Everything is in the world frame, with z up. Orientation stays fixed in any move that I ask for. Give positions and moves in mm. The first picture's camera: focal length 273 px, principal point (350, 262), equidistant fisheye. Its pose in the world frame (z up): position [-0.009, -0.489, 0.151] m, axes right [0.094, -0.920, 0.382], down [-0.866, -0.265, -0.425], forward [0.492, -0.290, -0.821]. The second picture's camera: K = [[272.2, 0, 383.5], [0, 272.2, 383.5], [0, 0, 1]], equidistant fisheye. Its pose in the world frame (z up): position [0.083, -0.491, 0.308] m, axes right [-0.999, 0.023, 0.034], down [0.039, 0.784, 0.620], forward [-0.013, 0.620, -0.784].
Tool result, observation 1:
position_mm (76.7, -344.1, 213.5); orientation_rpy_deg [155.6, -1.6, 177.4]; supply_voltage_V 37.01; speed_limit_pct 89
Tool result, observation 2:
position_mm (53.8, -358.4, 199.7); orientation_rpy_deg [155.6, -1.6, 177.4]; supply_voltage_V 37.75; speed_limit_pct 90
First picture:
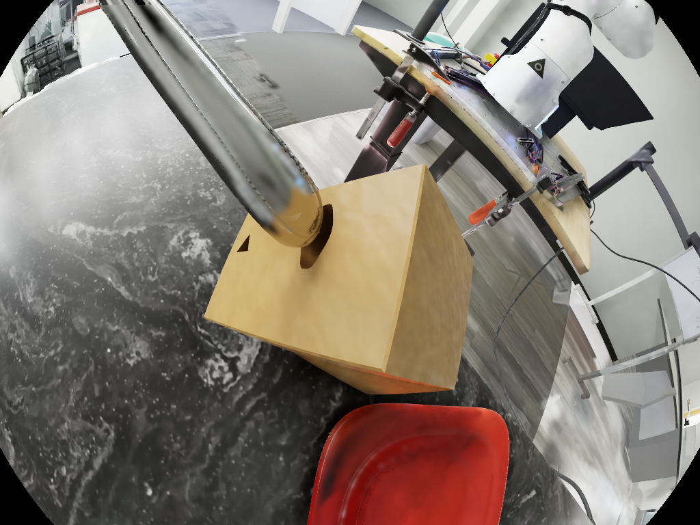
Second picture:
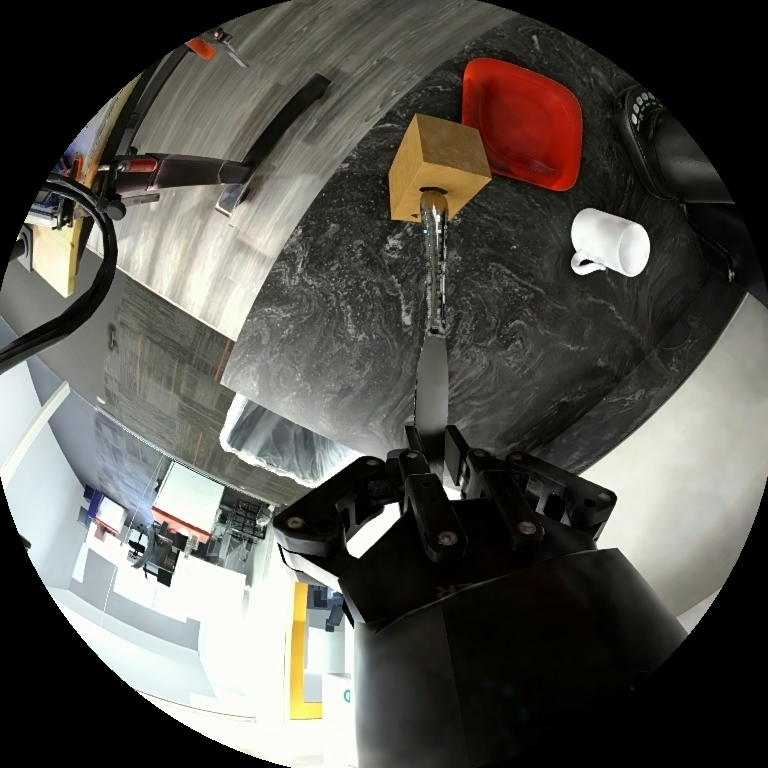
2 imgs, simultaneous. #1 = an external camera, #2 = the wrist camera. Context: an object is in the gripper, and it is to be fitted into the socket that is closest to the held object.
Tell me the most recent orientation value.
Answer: [155.6, -1.6, 177.4]
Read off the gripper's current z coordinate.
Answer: 199.7 mm
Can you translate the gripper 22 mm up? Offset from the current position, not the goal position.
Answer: (0.0, 0.0, 22.0)
